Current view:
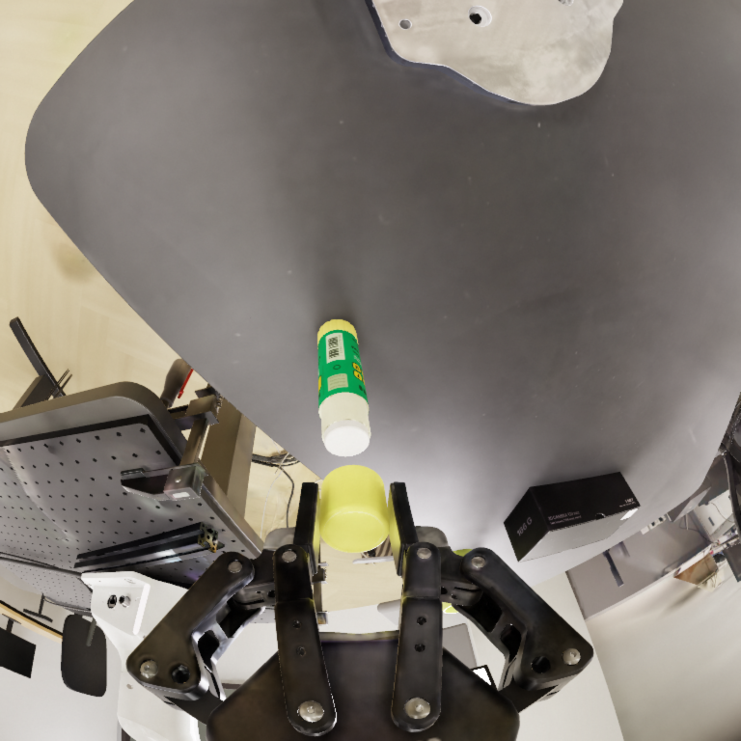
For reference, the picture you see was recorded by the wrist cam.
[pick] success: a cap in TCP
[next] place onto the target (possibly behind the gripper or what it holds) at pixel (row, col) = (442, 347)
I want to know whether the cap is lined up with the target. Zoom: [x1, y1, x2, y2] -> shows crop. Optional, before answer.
[270, 390, 440, 560]
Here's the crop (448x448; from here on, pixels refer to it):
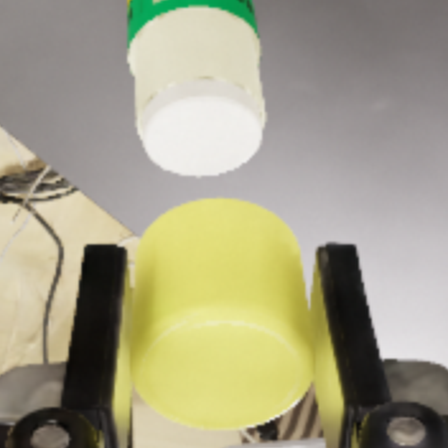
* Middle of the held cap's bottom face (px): (218,263)
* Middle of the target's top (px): (203,139)
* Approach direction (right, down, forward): [-0.12, -0.60, 0.79]
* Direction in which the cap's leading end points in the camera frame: [-0.06, -0.36, 0.93]
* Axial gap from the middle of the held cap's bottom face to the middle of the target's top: 29.9 mm
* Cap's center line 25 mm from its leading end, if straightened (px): (231,381)
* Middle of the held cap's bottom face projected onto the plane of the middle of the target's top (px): (205,144)
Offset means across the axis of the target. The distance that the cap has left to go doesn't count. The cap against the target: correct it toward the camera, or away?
toward the camera
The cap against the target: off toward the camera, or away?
away
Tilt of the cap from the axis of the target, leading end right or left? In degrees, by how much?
Right, 2.6°
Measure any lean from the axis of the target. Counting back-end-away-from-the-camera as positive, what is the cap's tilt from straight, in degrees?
-16.3 degrees
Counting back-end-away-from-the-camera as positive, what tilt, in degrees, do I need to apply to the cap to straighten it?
16.3 degrees
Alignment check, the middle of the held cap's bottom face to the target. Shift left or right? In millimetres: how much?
Left, 0.3 mm
